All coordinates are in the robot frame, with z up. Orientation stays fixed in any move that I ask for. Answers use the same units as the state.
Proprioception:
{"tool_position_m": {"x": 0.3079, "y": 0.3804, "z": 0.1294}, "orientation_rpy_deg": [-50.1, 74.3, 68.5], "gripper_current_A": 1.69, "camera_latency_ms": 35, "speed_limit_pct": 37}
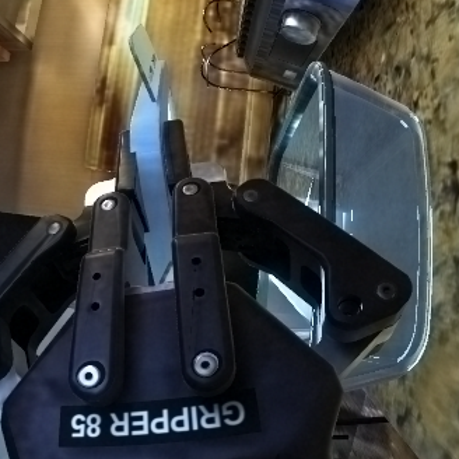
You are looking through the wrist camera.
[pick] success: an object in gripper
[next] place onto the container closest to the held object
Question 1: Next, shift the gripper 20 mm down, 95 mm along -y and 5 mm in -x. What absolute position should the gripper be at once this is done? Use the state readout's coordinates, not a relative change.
{"x": 0.3029, "y": 0.2854, "z": 0.1094}

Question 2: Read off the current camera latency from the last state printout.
35 ms
